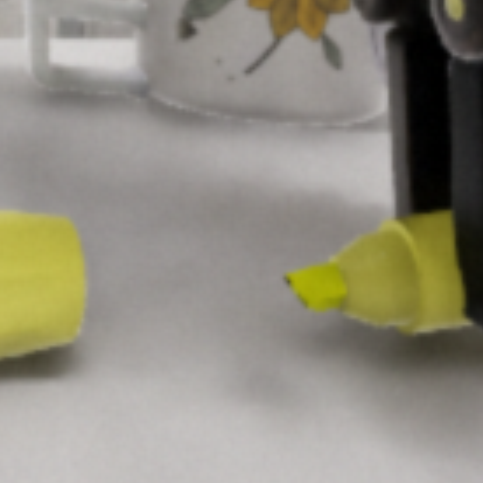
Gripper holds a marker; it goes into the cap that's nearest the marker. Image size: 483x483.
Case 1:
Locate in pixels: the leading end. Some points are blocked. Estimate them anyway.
(288, 288)
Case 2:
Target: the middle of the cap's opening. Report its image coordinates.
(66, 279)
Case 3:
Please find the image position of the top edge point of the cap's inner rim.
(63, 221)
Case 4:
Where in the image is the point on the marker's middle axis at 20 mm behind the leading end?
(423, 268)
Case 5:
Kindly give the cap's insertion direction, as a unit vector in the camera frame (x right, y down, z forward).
[-0.91, 0.01, -0.41]
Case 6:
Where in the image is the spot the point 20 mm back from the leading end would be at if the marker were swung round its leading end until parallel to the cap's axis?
(410, 279)
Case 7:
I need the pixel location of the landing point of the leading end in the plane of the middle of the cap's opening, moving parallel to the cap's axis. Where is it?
(81, 304)
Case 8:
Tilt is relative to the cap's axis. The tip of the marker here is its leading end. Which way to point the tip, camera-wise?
Toward the camera.
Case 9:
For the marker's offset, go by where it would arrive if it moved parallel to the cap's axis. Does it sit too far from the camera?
No.
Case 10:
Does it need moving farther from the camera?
Yes.
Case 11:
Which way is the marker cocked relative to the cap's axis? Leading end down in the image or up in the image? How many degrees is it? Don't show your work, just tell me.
Down, 4.2°
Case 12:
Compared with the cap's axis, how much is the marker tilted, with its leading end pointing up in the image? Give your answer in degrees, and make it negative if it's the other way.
-4.2
